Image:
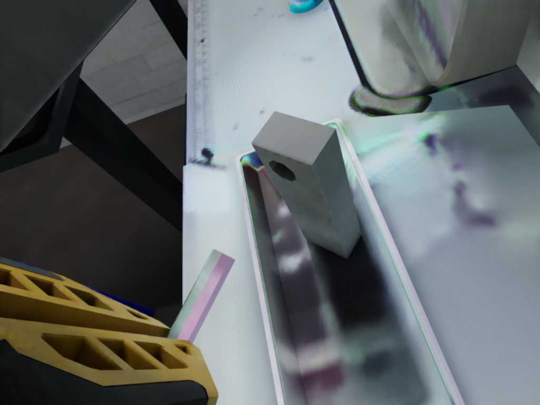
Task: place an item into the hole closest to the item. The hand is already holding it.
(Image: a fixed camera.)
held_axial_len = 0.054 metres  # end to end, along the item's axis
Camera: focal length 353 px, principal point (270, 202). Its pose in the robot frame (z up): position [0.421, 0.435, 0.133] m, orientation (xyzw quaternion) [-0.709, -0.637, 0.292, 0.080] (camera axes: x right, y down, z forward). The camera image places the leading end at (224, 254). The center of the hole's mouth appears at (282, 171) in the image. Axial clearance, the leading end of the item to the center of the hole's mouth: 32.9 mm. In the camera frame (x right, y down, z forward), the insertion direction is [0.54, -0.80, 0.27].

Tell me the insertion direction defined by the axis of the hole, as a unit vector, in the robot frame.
[-0.81, 0.58, 0.00]
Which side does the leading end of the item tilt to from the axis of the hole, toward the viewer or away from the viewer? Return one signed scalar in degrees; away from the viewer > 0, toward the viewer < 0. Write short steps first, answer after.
If it were straight, the item would be seen about 85° from end-on
It's seen about 88° from end-on
Its back end leans 88 - 85 = 3° away from the viewer, so its leading end points toward the viewer
=> -3
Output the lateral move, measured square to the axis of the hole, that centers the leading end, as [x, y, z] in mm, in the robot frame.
[1.1, 1.6, 2.3]
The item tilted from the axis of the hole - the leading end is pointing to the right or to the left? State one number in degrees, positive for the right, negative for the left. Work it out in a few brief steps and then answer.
Leading end at (224, 254)
20 mm back along its center line: (193, 313)
If it were straight, that would be at (185, 310)
The difference has a component of 7.9 px to the right
At about 3.32 px/mm, that's 7.9 / 3.32 = 2.4 mm
Its back end leans asin(2.4 / 20) = 7° that way, so its leading end points to the left
=> -7
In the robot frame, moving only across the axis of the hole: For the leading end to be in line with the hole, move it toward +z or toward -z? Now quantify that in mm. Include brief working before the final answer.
Move to the right ≈ 0.4 mm, along [0.49, 0.68, -0.55]
Move away from the viewer ≈ -3.0 mm, along [-0.32, -0.45, -0.84]
z: 0.4 × -0.55 + -3.0 × -0.84 = 2.3 mm
=> +z, 2.3 mm
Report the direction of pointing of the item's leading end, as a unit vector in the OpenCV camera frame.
[0.44, -0.87, 0.22]
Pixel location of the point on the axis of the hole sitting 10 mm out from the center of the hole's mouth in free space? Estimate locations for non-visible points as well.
(266, 195)
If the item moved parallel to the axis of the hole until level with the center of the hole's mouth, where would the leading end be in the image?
(279, 173)
